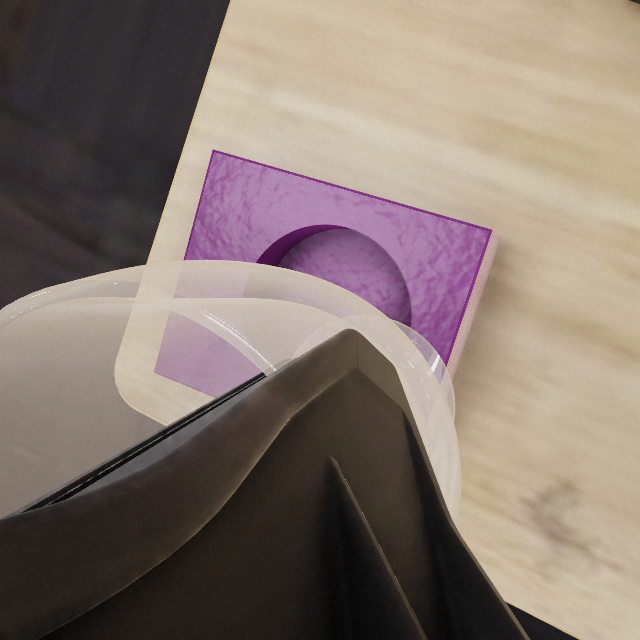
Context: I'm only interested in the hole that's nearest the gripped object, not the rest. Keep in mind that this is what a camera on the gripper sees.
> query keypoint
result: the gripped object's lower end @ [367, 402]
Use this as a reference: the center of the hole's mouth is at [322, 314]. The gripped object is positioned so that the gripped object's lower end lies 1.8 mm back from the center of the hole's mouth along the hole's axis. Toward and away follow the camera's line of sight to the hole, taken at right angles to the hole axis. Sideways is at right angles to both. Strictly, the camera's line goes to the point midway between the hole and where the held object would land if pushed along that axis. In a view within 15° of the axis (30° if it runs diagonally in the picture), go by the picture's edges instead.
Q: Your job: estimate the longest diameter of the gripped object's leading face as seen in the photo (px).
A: 177 px

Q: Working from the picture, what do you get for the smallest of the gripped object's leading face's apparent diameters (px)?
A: 165 px

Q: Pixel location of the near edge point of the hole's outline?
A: [404, 279]

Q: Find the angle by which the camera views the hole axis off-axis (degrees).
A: 18.6°

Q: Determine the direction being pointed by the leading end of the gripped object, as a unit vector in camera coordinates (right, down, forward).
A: [0.34, -0.05, 0.94]

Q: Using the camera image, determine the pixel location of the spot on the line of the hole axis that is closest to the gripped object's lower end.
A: [321, 314]

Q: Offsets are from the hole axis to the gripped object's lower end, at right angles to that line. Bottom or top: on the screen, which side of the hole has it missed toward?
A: bottom

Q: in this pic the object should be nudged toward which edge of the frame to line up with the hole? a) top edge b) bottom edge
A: a

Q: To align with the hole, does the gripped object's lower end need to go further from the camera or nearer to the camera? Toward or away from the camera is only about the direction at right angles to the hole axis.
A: further

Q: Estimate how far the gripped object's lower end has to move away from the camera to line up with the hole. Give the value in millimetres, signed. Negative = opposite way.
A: +3.6
